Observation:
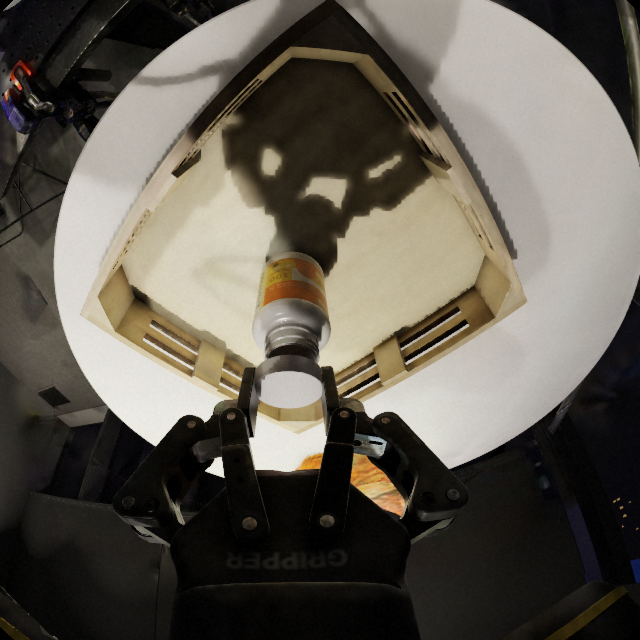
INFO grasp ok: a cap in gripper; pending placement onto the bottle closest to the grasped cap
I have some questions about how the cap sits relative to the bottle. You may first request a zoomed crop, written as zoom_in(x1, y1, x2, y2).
zoom_in(230, 270, 360, 400)
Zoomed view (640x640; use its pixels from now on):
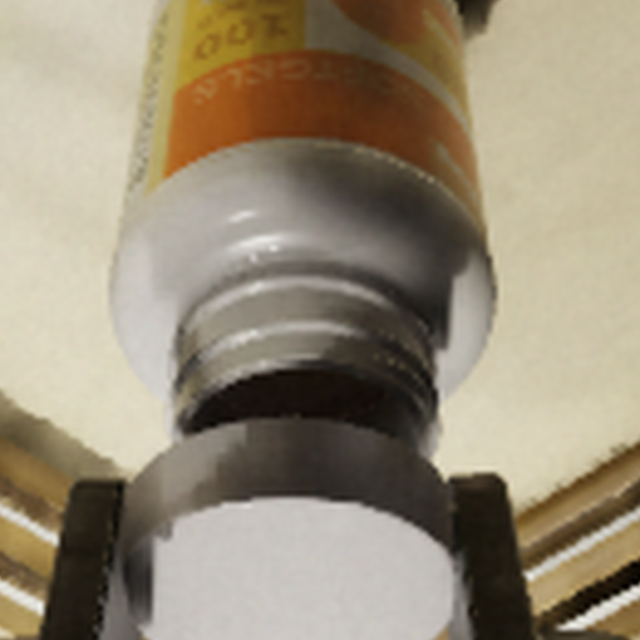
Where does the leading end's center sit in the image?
(289, 522)
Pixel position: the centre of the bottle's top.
(302, 451)
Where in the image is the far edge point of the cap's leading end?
(290, 611)
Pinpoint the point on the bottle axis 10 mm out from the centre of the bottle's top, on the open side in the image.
(302, 510)
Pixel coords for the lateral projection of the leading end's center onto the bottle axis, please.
(302, 562)
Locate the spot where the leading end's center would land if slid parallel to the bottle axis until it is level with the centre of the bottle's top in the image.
(290, 410)
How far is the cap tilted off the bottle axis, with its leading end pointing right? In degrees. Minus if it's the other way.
0
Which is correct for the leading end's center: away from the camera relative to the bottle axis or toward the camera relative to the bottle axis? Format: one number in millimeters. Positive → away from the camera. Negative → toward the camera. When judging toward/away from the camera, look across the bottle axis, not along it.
-8.0
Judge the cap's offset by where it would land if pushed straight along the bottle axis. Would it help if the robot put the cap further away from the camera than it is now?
Yes
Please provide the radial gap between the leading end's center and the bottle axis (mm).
8.1 mm
